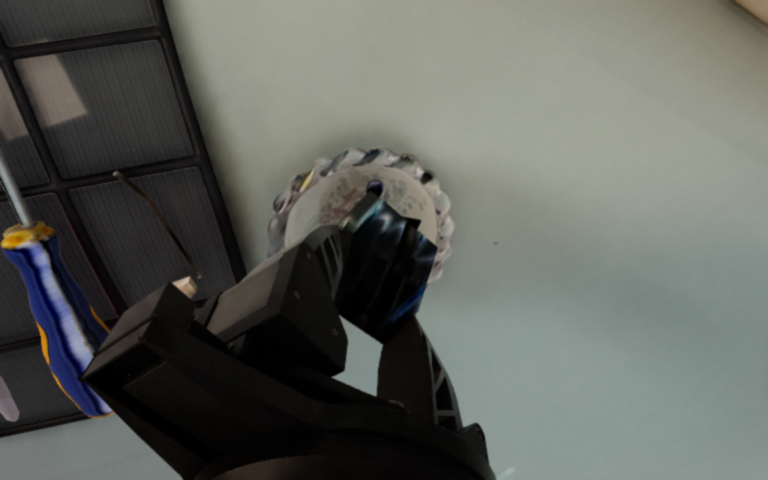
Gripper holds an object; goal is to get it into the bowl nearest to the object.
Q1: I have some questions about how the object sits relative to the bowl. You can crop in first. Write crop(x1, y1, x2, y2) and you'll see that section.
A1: crop(260, 60, 560, 360)
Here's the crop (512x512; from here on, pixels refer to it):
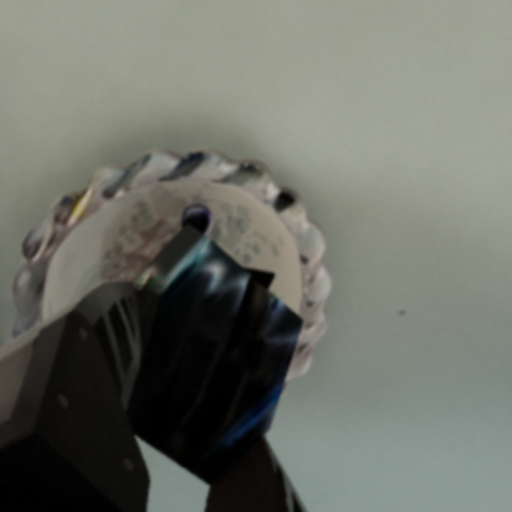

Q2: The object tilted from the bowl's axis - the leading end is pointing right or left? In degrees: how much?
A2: 13° left

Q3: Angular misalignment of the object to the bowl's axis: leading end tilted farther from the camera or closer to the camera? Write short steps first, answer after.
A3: Leading end at (189, 345)
10 mm back along its center line: (202, 357)
If it were straight, that would be at (195, 364)
The difference has a component of 4.2 px closer to the camera
At about 3.49 px/mm, that's 4.2 / 3.49 = 1.2 mm
Its rear end leans asin(1.2 / 10) = 7° that way, so its leading end points farther from the camera
So: Farther
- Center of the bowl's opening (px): (176, 309)
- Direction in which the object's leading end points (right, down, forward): [-0.34, -0.26, 0.90]
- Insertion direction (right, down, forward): [-0.16, -0.44, 0.88]
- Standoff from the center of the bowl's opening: 20.9 mm
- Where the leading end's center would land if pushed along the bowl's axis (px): (179, 308)
